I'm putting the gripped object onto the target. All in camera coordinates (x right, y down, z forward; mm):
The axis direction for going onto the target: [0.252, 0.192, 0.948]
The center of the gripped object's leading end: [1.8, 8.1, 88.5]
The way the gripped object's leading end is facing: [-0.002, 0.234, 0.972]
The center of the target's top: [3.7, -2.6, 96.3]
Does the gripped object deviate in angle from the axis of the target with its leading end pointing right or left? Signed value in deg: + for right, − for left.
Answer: -15
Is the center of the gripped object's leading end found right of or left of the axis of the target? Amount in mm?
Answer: 0.4 mm left
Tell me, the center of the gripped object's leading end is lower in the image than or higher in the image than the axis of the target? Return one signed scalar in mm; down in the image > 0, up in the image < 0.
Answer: 12.0
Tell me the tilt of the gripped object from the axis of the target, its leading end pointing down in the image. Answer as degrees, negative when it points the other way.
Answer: 2
